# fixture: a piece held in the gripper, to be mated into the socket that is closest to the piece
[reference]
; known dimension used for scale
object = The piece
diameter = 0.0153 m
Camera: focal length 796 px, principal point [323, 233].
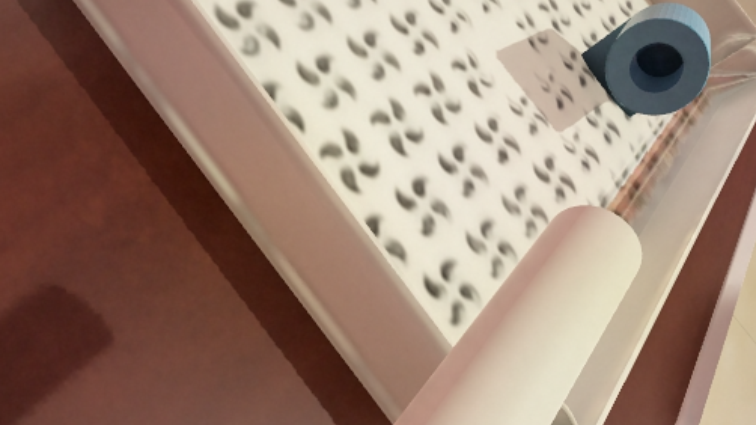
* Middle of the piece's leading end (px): [592, 247]
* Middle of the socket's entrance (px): [656, 68]
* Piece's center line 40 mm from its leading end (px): [486, 405]
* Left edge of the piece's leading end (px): [545, 235]
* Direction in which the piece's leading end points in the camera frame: [0.56, -0.49, 0.67]
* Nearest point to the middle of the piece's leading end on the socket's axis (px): [592, 265]
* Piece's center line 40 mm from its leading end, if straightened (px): [549, 373]
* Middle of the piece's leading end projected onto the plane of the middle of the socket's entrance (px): [656, 59]

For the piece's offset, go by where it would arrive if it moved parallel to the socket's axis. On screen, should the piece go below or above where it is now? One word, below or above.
below

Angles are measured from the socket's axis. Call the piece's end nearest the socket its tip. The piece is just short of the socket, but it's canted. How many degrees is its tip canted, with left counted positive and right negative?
-10°

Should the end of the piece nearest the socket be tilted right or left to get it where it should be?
left

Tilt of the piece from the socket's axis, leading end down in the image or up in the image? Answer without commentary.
Up

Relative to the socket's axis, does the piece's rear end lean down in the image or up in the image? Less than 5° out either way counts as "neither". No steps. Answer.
Down
